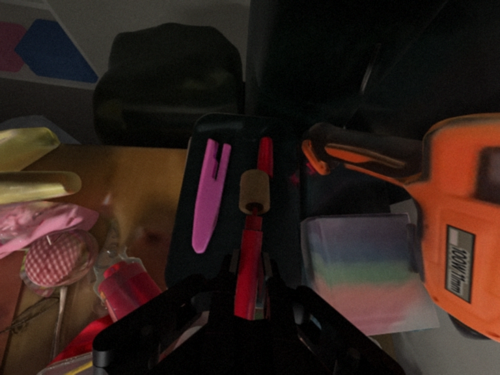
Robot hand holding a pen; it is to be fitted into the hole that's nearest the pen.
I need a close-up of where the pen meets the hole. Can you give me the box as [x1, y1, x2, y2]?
[200, 170, 300, 270]
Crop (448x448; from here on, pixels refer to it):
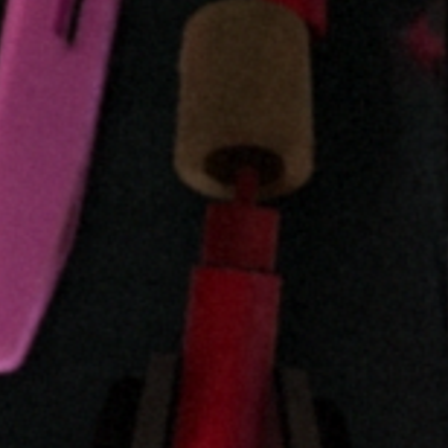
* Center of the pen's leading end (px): x=247, y=166
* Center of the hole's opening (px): x=243, y=167
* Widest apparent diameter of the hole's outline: 84 px
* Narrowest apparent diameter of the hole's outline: 44 px
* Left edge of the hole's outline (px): x=201, y=166
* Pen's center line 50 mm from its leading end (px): x=221, y=411
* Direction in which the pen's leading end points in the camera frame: [0.11, -0.97, 0.21]
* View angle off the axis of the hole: 59°
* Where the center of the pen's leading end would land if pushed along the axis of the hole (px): x=247, y=163
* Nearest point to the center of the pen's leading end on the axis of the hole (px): x=243, y=170
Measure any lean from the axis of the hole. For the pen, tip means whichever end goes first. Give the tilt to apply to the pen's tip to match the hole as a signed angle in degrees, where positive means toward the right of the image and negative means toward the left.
-5°
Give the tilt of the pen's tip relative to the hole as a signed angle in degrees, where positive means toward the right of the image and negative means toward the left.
+5°
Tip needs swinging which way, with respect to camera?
Away from the camera.
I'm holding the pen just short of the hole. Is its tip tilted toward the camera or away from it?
Toward the camera.
